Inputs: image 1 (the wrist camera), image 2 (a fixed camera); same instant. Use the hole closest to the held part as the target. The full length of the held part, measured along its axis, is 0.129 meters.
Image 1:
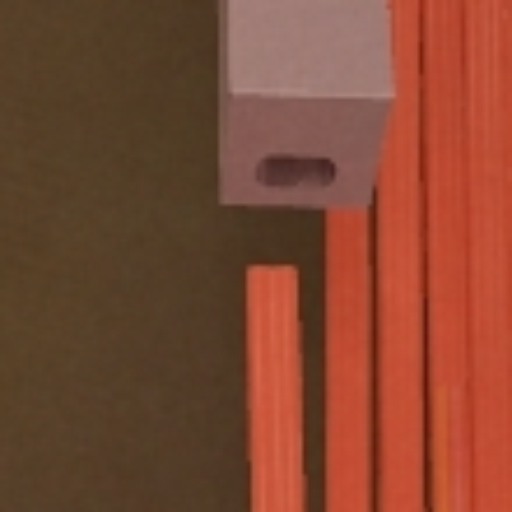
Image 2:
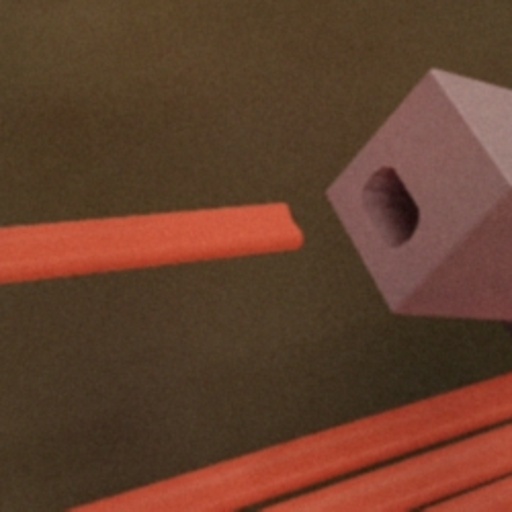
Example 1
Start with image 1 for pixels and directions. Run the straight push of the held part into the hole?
No. Swing the held part's back end 14 degrees to the near side, pivoting on its leading end. Shift the held part 3.5 mm right and 7.8 mm to the near side. Then guide it straight in.
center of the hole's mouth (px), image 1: x=295, y=172
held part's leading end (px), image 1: x=271, y=269
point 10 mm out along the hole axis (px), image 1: x=297, y=236
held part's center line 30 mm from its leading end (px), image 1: x=277, y=494
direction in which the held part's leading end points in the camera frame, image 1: [-0.02, -0.96, 0.26]
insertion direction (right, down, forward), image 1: [-0.01, -0.88, 0.48]
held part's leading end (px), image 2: x=290, y=225
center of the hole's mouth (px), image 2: x=389, y=206
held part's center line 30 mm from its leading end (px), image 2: x=66, y=248
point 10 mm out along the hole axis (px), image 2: x=334, y=198
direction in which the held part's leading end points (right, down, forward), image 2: [0.83, 0.02, 0.56]
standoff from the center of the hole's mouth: 9.8 mm
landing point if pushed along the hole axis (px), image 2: x=343, y=232
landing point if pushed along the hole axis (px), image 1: x=270, y=208
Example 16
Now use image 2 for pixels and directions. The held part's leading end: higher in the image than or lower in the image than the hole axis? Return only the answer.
lower
